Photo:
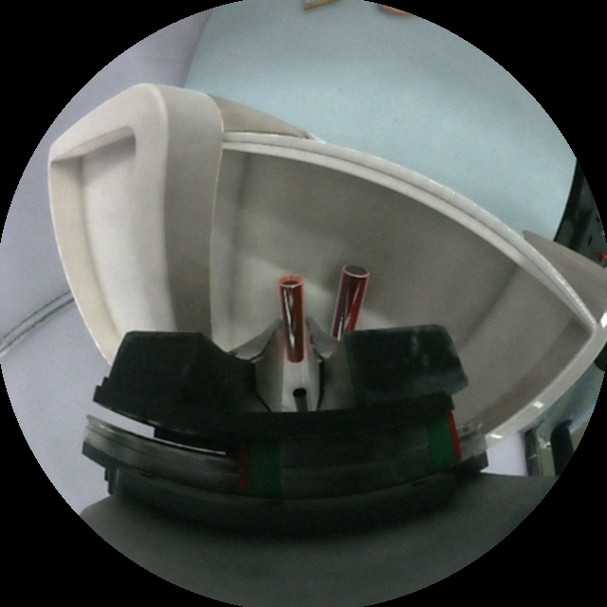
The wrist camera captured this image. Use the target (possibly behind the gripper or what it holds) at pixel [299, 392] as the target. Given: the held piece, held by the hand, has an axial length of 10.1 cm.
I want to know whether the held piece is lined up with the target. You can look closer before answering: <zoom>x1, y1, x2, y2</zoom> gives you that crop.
<zoom>250, 320, 350, 420</zoom>
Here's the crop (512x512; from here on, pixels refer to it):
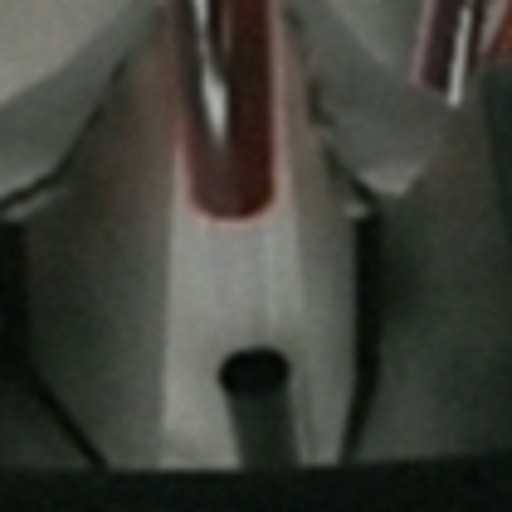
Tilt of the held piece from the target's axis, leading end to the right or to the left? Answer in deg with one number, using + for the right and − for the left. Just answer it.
-3
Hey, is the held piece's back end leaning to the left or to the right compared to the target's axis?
Right
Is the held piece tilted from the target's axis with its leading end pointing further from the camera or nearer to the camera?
Further
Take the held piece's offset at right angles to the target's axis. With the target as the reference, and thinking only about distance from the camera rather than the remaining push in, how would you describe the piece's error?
Closer to the camera than the target
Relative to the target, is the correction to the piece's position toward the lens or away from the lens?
Away from the lens
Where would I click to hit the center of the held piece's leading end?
(244, 327)
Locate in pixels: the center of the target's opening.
(253, 372)
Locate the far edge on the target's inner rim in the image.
(249, 349)
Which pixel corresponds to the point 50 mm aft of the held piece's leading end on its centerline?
(228, 123)
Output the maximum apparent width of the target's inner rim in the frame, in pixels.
65 px
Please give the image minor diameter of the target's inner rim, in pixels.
48 px
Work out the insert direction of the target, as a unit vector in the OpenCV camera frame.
[0.11, 0.89, 0.45]
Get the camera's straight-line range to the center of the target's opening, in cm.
20.3 cm
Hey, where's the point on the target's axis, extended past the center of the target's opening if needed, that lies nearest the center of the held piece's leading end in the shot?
(243, 317)
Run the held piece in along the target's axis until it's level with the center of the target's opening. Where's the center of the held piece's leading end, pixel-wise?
(254, 382)
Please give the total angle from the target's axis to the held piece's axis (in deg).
8°
